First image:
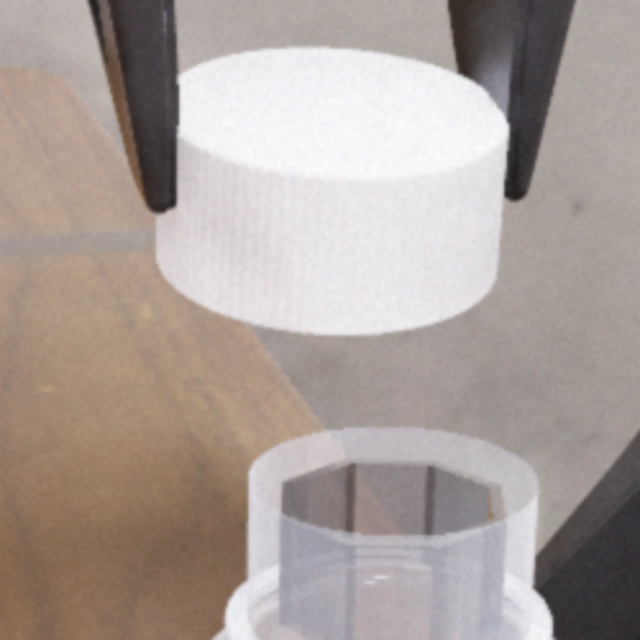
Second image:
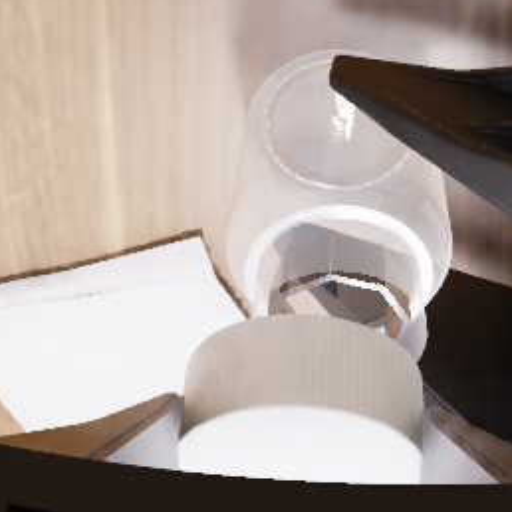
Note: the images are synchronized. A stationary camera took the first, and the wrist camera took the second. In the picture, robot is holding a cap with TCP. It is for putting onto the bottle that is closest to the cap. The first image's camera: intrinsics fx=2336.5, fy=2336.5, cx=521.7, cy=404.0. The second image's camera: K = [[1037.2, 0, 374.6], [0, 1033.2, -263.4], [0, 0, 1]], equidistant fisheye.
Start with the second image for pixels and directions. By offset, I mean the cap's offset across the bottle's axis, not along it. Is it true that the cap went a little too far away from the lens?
No
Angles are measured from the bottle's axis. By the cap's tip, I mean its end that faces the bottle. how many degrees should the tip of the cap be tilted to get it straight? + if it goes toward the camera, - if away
-8°
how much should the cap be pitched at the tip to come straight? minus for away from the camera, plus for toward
-8°
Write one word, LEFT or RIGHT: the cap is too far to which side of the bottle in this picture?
LEFT
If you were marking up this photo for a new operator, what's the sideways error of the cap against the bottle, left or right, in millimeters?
Left, 5.4 mm
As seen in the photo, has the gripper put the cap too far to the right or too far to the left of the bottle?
It has put it too far to the left.
